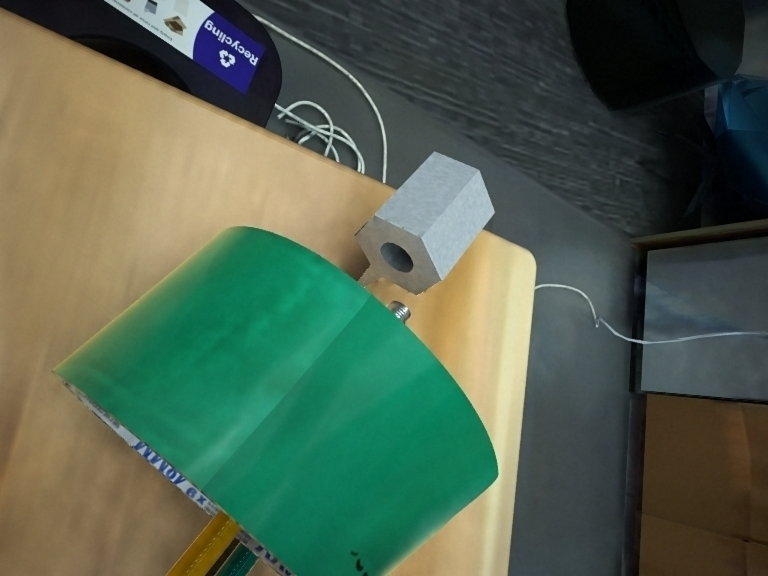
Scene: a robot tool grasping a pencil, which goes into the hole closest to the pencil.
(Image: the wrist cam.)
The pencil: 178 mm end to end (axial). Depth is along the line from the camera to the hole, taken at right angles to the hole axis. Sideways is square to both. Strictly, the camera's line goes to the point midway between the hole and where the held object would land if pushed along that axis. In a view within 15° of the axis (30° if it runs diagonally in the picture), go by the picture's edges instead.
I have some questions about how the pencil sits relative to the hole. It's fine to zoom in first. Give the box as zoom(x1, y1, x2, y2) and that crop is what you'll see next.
zoom(330, 220, 510, 400)
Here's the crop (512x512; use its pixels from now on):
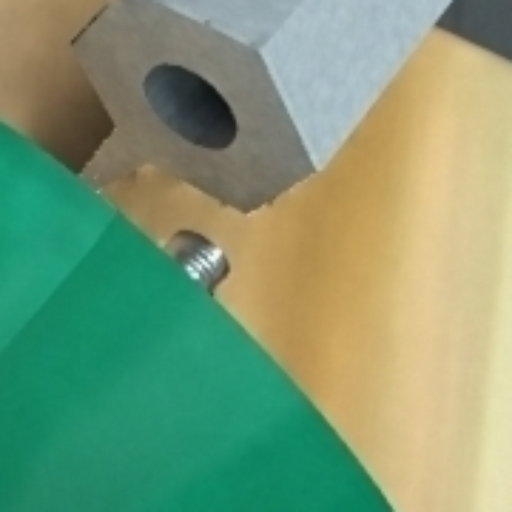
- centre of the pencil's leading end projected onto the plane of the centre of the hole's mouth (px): (236, 210)
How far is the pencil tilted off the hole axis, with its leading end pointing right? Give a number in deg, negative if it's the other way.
0
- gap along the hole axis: 7.7 mm
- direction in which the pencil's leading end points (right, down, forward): [0.56, -0.65, 0.51]
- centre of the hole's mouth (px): (189, 106)
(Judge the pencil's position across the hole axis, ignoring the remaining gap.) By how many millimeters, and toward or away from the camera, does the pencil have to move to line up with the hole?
10.7 mm toward the camera.
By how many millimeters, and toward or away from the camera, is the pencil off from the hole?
10.7 mm away from the camera.
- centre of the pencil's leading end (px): (201, 255)
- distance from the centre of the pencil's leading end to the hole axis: 15.8 mm
